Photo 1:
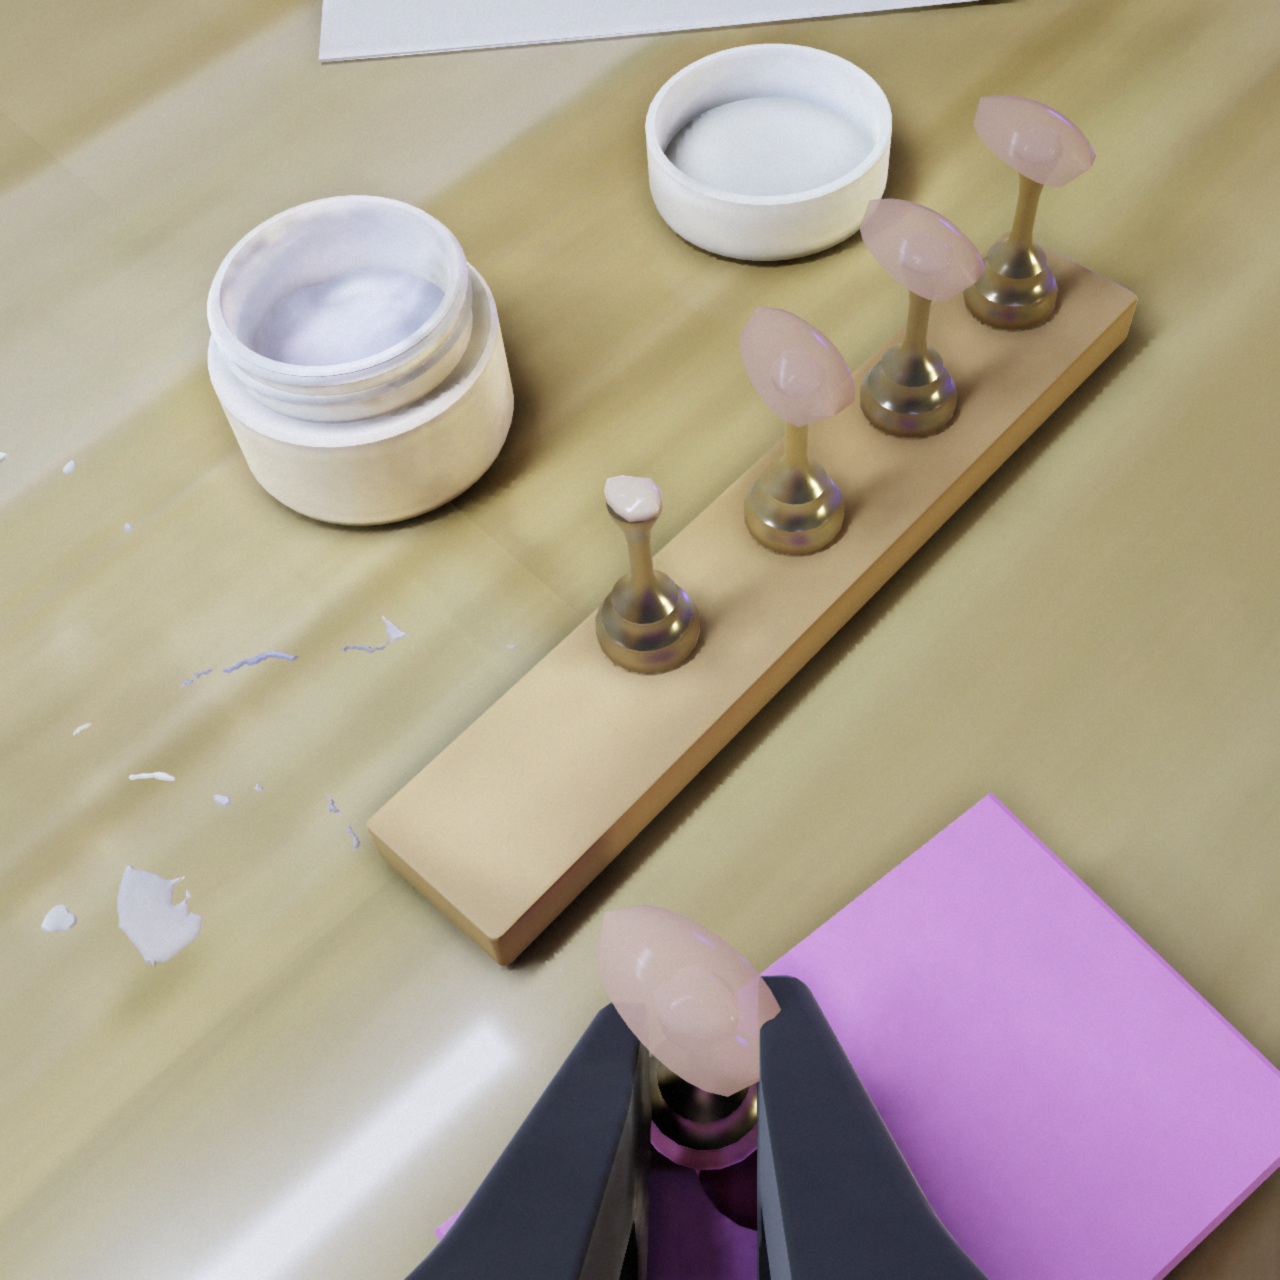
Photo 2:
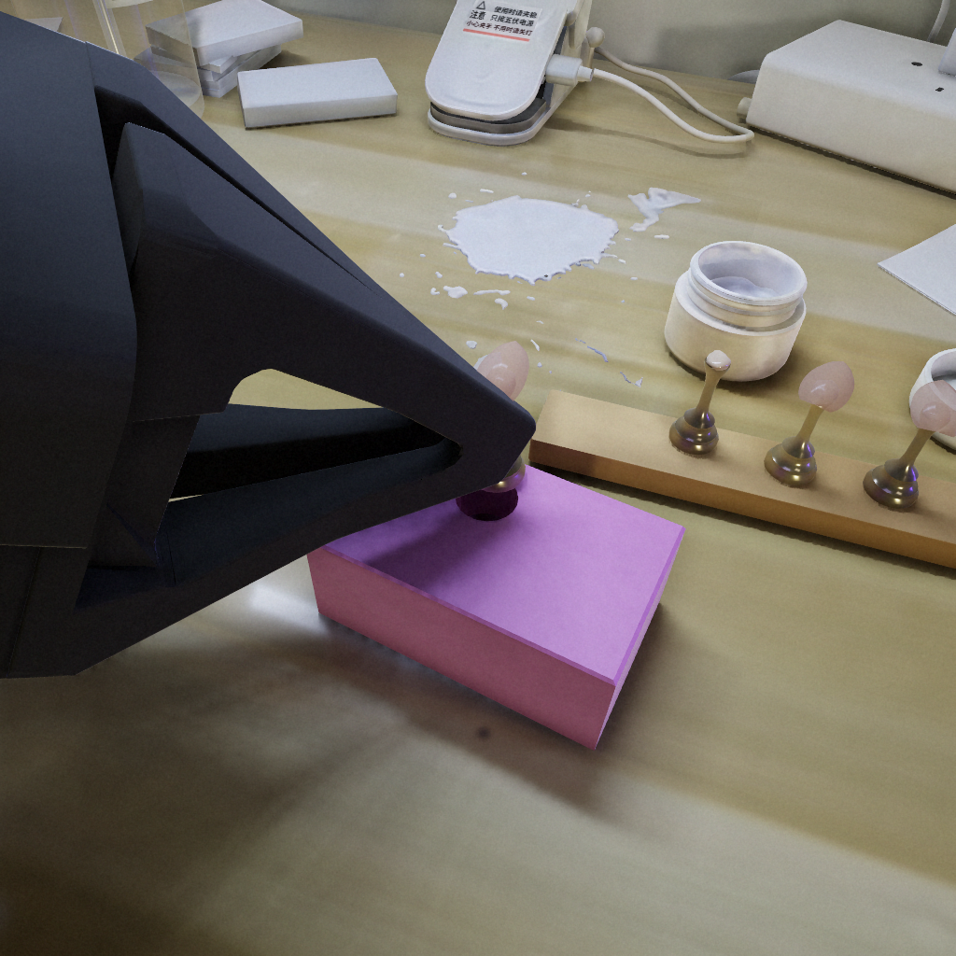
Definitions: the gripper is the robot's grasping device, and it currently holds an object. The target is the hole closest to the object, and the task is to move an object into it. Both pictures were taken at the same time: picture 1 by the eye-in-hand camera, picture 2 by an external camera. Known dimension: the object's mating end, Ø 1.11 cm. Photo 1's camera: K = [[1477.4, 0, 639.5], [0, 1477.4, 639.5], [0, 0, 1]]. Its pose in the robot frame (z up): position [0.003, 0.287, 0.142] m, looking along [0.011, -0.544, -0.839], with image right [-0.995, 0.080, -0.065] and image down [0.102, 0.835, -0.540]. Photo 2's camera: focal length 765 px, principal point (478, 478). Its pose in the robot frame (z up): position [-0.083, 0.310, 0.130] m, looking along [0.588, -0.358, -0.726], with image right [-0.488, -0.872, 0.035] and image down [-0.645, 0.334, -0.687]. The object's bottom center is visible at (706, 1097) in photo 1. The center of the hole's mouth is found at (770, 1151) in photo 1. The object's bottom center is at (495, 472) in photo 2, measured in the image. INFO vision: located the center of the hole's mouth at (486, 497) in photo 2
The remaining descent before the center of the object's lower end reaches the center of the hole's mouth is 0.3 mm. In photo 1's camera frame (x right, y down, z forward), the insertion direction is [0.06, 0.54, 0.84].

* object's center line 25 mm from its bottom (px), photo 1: (696, 996)
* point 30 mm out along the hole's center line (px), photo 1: (774, 1028)
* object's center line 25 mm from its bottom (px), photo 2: (500, 370)
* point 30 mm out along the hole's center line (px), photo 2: (494, 370)
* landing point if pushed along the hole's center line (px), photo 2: (495, 473)
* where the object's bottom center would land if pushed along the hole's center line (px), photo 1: (706, 1098)
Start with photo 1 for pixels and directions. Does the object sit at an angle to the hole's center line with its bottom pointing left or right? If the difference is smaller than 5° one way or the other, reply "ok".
ok
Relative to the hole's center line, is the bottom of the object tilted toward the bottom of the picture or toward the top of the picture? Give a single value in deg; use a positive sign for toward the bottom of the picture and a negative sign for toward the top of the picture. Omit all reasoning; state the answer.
-1.1
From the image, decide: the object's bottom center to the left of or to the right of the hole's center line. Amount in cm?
left, 0.5 cm
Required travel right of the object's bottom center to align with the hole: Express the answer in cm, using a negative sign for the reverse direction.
0.5
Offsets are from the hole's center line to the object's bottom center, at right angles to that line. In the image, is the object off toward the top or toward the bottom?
Top
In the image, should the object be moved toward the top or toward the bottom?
Bottom
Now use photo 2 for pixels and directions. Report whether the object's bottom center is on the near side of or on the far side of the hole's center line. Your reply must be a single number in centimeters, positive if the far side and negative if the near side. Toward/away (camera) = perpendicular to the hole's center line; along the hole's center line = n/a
0.6
